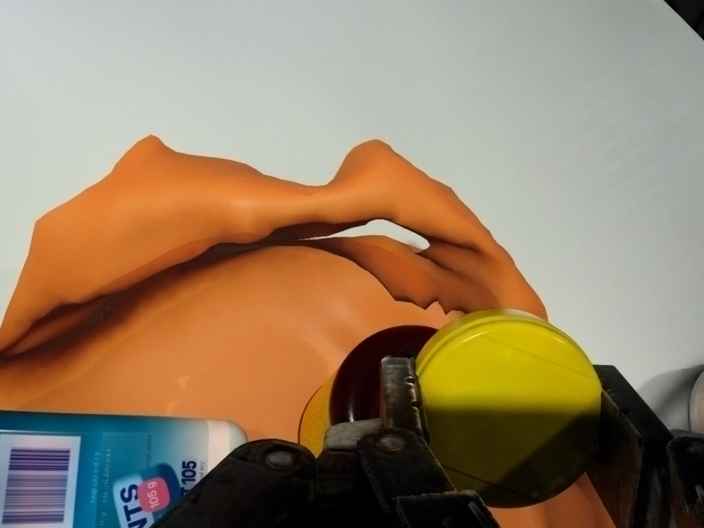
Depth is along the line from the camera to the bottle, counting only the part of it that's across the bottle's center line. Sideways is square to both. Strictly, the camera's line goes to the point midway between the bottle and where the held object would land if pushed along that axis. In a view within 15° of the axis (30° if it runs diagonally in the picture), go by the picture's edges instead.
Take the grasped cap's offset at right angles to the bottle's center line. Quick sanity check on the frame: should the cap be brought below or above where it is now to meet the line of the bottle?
Above
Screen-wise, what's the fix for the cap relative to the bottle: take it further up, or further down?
Take it further up on the screen.
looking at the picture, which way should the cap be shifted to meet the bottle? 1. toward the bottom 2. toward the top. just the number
2
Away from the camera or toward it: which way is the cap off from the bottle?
away
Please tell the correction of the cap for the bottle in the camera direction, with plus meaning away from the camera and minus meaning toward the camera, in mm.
-3.2 mm
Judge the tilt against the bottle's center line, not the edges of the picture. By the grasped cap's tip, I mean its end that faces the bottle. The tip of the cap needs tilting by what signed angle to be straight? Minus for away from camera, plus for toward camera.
+23°
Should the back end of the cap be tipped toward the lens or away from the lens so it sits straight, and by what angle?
Away from the lens, 23°
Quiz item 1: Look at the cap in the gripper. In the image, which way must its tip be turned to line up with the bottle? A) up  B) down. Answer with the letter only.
B
